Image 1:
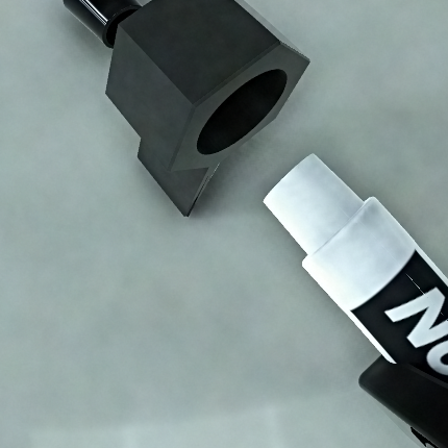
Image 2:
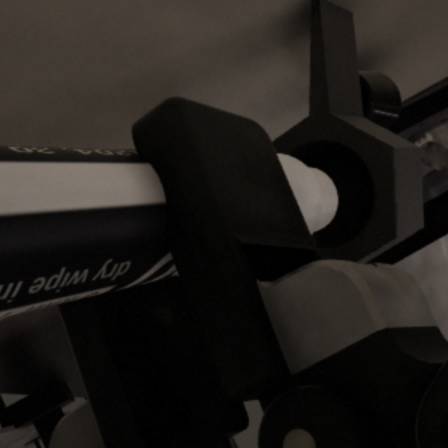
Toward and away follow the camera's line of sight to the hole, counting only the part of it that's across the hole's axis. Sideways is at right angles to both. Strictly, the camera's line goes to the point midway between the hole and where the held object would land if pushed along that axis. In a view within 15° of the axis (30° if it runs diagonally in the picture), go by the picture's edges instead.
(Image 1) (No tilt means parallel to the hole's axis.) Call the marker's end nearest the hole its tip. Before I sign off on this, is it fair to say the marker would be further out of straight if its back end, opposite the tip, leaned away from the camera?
Yes
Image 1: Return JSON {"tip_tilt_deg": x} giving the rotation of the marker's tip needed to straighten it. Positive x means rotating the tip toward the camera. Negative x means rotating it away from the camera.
{"tip_tilt_deg": -3}
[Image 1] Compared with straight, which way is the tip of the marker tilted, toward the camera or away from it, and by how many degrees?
Toward the camera, 3°
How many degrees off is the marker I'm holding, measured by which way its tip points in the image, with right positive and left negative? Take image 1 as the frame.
-2°
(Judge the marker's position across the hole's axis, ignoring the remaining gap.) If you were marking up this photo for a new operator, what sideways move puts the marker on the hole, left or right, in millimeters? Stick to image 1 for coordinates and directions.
Right, 1.8 mm
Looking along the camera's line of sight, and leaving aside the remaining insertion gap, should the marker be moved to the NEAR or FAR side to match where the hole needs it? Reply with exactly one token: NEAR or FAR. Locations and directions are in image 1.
FAR
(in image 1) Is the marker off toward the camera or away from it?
toward
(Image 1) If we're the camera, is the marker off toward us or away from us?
toward us
